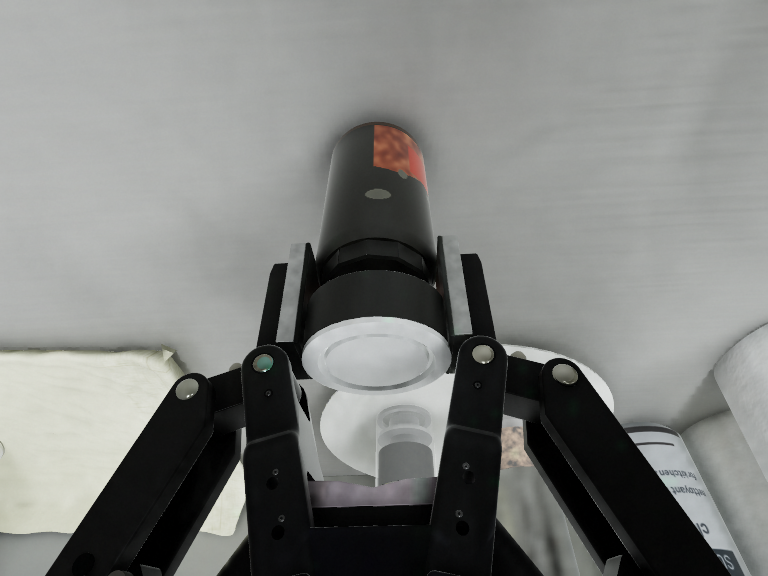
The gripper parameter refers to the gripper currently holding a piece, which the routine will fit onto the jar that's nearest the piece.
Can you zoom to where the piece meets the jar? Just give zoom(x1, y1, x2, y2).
zoom(240, 160, 480, 400)
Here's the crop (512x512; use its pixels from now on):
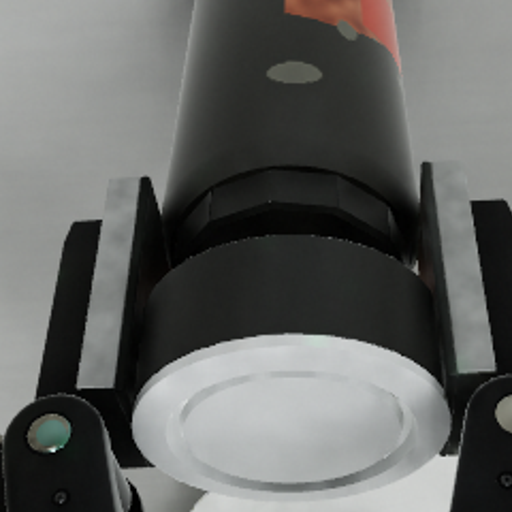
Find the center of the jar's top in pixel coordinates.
(290, 292)
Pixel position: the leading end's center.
(291, 329)
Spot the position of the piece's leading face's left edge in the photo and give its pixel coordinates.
(142, 329)
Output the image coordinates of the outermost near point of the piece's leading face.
(292, 233)
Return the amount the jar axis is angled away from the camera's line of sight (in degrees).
46°
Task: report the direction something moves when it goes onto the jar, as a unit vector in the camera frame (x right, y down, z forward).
[0.00, -0.71, 0.70]
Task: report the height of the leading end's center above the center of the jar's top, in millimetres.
8.9 mm
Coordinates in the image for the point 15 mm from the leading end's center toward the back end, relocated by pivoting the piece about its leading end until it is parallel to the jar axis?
(290, 416)
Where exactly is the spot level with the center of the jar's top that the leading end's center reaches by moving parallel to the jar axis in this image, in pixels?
(291, 283)
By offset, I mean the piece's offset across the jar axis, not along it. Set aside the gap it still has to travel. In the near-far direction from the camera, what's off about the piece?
It's too near the camera.
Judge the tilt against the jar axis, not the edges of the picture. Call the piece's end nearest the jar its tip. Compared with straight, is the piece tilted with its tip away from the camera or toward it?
It's tilted with its tip toward the camera.
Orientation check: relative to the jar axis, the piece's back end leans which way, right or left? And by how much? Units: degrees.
right, 1°
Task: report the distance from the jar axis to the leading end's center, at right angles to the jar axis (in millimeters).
1.8 mm
